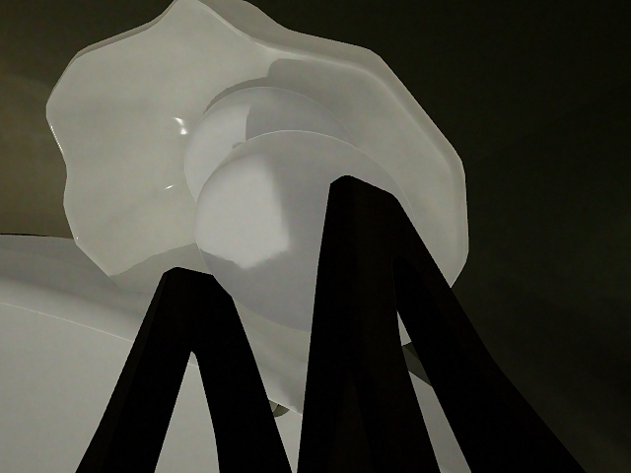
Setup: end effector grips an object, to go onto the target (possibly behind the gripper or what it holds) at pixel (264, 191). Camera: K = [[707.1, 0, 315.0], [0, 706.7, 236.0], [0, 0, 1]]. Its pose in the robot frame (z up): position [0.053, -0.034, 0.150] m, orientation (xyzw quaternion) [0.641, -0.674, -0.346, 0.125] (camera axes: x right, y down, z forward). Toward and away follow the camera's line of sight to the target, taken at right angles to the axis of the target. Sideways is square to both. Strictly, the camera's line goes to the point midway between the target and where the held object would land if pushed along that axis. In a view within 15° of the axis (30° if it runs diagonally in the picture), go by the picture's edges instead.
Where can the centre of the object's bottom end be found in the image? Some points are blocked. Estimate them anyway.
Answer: (313, 218)
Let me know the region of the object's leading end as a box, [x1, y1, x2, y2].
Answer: [217, 127, 416, 296]
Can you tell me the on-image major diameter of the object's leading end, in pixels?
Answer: 209 px
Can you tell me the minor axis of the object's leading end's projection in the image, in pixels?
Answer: 158 px
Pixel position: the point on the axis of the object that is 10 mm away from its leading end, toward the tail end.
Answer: (298, 249)
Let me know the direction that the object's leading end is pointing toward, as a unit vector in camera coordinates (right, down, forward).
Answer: [0.29, -0.60, 0.74]
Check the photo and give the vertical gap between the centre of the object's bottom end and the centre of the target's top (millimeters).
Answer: 18 mm
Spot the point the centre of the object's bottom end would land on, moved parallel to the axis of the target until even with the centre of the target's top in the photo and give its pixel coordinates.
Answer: (336, 169)
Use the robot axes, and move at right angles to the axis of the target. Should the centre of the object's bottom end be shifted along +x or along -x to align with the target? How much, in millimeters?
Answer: -x, 7 mm
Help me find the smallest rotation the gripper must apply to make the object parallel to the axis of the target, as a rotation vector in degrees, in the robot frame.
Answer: [1, -2, 0]
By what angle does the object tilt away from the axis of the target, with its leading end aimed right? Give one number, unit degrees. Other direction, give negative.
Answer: 1
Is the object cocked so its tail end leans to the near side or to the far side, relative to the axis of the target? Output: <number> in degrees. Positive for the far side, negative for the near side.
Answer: -1
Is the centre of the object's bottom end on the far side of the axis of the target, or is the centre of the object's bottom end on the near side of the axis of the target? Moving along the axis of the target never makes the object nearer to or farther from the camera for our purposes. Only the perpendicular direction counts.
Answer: near side
